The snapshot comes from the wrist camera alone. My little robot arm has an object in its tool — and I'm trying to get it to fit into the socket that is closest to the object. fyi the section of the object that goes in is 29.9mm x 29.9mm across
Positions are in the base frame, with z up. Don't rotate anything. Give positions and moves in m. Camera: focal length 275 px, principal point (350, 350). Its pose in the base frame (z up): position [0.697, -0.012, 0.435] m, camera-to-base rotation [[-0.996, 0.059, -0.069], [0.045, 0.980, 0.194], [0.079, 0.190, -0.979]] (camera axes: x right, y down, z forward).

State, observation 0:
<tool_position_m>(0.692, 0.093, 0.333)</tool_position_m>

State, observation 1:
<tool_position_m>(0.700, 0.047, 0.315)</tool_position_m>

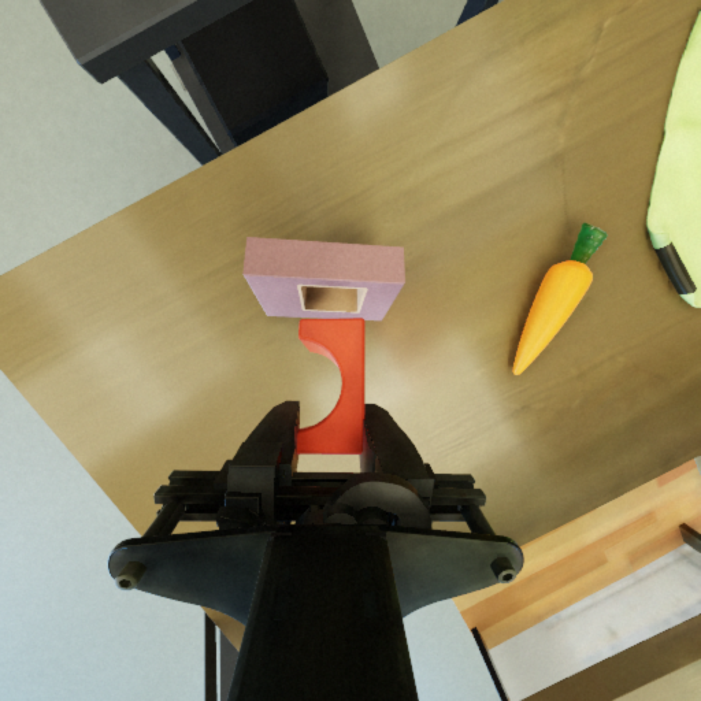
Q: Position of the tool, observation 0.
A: (0.692, 0.093, 0.333)

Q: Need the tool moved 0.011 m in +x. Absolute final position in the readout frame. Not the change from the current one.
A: (0.711, 0.047, 0.315)
